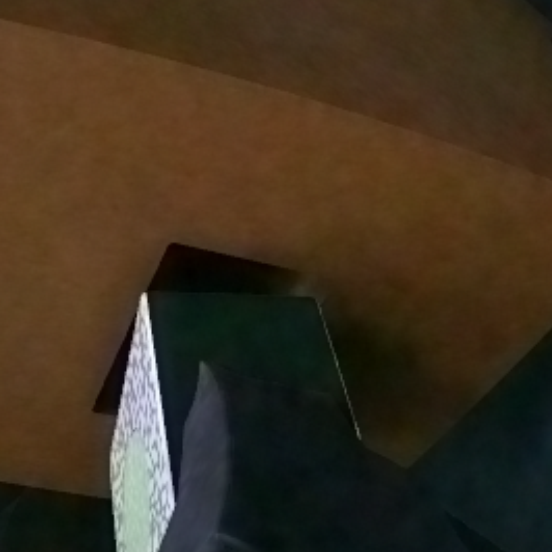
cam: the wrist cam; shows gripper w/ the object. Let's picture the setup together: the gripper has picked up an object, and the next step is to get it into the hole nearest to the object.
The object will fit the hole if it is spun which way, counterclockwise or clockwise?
clockwise

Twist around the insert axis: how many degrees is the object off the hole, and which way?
9°, counterclockwise

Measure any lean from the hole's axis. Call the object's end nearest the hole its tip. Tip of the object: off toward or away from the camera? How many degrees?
Away, 2°

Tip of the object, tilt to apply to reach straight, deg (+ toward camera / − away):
2°

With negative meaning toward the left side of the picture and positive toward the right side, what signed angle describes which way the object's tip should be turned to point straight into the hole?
+6°

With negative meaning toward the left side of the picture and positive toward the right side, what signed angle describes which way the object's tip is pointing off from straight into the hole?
-6°

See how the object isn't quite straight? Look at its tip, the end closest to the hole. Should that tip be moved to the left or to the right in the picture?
Right
